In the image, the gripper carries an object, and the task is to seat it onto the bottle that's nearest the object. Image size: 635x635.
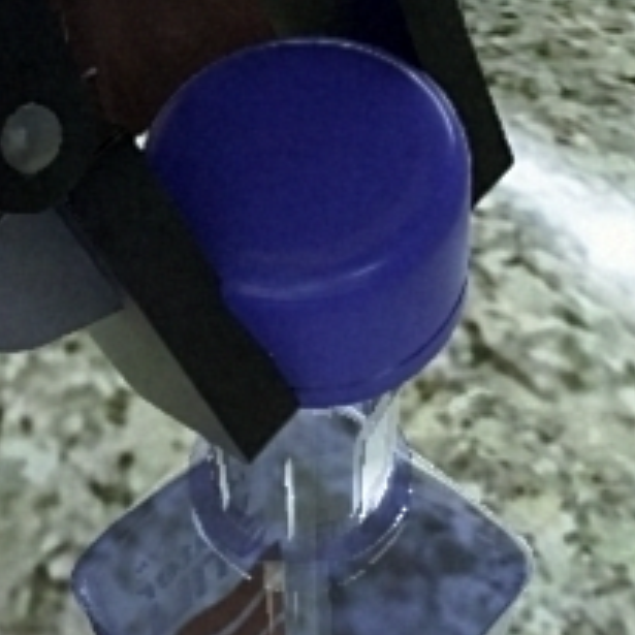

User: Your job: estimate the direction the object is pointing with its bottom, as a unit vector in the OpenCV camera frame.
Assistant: [0.06, 0.38, 0.92]
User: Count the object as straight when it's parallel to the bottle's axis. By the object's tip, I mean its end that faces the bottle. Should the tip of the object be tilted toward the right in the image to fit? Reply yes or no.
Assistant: no
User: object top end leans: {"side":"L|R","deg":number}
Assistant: {"side":"L","deg":6}
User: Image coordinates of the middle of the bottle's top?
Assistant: (298, 377)
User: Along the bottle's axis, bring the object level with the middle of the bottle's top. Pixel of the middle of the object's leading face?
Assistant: (319, 413)
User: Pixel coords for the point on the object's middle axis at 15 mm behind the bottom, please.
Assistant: (306, 193)
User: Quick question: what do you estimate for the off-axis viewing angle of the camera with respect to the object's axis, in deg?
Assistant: 31
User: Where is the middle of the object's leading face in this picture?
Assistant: (320, 273)
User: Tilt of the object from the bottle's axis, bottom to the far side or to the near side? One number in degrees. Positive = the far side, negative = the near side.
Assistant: 11
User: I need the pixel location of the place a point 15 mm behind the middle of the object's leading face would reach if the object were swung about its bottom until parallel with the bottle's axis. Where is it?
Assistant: (321, 169)
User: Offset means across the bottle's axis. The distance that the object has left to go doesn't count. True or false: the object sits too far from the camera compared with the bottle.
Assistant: False
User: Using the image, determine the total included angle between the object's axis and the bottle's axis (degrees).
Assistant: 13
